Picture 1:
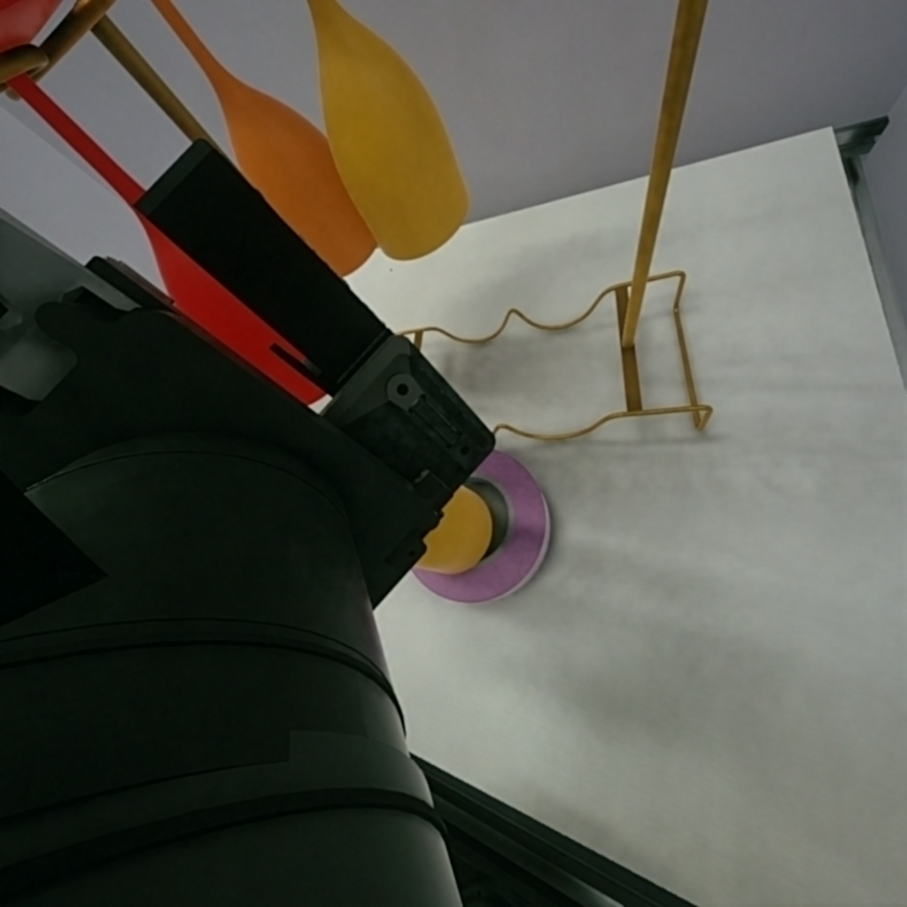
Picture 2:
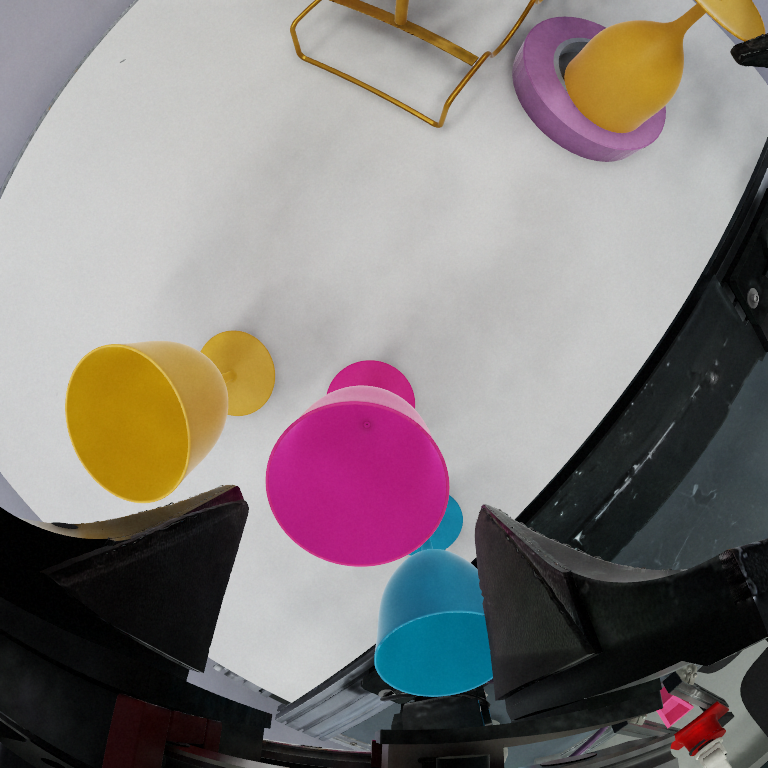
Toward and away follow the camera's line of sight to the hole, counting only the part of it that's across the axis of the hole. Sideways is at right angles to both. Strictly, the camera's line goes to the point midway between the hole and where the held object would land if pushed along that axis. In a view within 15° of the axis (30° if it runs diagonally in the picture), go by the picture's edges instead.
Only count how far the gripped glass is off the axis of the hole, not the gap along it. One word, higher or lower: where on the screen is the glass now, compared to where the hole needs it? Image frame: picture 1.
lower
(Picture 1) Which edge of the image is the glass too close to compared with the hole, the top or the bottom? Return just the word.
bottom
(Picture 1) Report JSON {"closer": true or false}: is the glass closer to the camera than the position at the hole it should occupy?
{"closer": false}
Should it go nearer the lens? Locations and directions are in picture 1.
Yes
